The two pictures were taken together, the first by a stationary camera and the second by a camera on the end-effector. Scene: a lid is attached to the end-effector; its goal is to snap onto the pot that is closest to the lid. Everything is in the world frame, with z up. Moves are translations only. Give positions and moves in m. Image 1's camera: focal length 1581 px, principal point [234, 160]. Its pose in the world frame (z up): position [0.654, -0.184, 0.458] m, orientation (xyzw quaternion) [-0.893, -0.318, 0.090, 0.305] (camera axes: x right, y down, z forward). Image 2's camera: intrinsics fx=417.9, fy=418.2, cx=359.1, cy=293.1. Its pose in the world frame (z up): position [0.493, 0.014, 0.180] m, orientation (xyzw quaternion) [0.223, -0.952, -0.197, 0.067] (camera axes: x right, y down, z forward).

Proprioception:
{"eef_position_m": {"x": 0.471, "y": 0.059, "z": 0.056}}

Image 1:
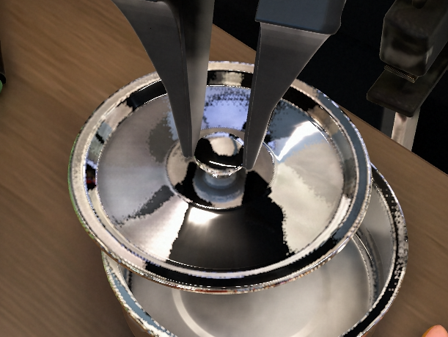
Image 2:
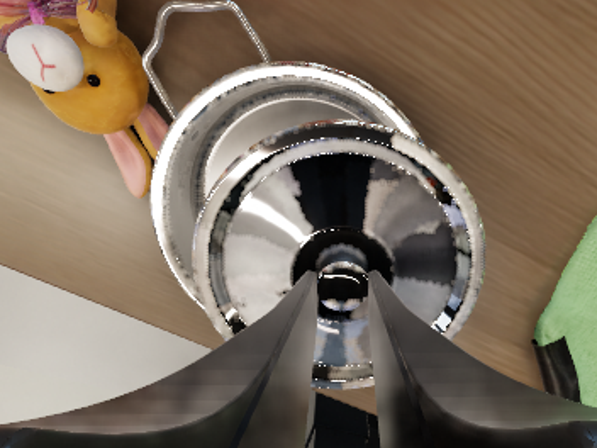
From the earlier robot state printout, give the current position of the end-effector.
{"x": 0.471, "y": 0.059, "z": 0.056}
